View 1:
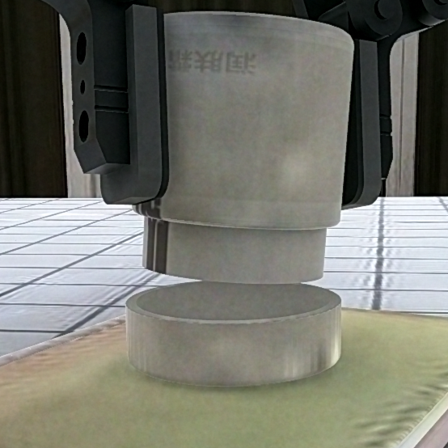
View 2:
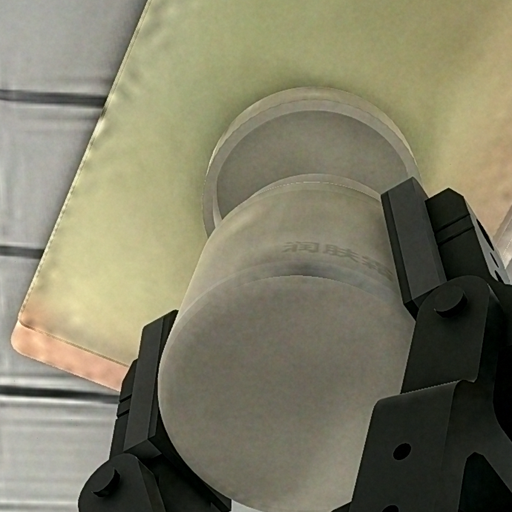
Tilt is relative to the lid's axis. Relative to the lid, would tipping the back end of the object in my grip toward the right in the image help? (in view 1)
No

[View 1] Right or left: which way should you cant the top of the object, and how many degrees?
Left, 4 degrees

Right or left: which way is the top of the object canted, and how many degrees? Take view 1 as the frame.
Right, 4 degrees

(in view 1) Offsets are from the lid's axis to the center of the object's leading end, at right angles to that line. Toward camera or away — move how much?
11.5 mm toward the camera.

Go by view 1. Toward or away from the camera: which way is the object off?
Away from the camera

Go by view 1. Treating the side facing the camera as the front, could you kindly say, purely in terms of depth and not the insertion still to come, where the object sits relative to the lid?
Behind it

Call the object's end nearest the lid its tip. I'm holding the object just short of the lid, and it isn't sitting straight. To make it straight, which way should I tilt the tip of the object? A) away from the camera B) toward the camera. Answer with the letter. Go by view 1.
A
